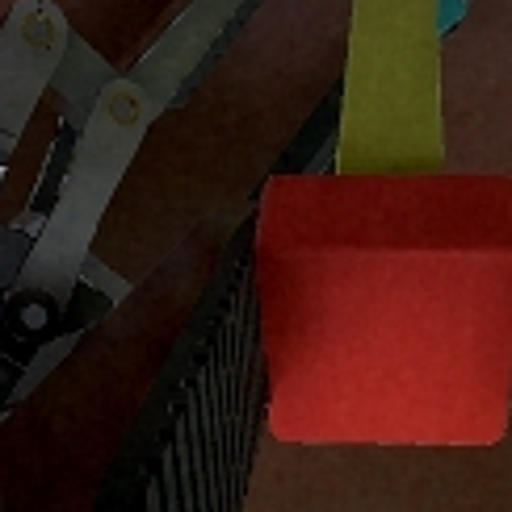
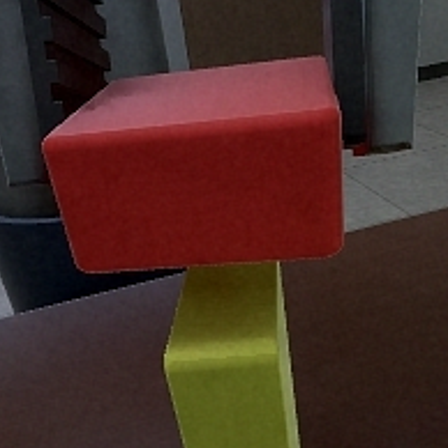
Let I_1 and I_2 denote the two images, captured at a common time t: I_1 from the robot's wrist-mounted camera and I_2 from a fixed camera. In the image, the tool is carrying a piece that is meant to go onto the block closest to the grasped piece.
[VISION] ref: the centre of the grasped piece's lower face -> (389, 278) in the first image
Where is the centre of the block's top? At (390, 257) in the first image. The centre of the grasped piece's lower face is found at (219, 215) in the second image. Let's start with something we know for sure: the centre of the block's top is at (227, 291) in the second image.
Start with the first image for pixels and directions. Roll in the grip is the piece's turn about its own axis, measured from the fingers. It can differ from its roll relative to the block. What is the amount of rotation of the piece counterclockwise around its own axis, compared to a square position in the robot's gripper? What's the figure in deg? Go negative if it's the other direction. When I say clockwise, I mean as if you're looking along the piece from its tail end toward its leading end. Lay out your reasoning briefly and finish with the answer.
Across its leading end, its midline runs from (271, 277) to (509, 279)
Square in the fingers, that would run from (271, 278) to (509, 278)
So it's rolled about 1° clockwise
Answer: -1

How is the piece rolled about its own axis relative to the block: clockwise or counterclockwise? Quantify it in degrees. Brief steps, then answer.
Across its leading end, its midline runs from (271, 277) to (509, 279)
Matched to the block, that would run from (272, 280) to (509, 276)
So it's rolled about 2° clockwise
Answer: 2° clockwise

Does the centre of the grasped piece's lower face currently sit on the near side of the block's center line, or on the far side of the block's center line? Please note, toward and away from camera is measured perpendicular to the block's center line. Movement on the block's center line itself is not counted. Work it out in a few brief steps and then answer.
The first image: leading end at (389, 278), block at (390, 257)
The second image: leading end at (219, 215), block at (227, 291)
Let g be the gap along the axis, d the offset away from the first image's camera, and s the offset to the right in the first image
s ≈ 0.0 mm
In the first image it looks 2.6 mm out along the axis: 0.57 g + 0.82 d = 2.6
In the second image it looks 9.8 mm out along the axis: 0.88 g - 0.48 d - 0.08 s = 9.8
Solving: g = 9.3 mm, d = -3.3 mm
Answer: Near side

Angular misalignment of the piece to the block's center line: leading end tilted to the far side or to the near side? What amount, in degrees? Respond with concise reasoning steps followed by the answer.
If it were straight, the piece would be seen about 36° from end-on
It's seen about 36° from end-on
Its tail end leans 36 - 36 = 0°
Answer: 0°
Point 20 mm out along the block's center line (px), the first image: (388, 355)
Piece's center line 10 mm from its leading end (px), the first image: (390, 329)
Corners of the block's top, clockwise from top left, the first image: (334, 162), (444, 160), (437, 337), (345, 338)
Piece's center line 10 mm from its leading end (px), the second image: (208, 136)
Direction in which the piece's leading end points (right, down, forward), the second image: [0.13, 0.83, 0.54]
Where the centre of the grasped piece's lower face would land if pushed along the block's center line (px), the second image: (229, 279)
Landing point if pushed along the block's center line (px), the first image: (390, 236)
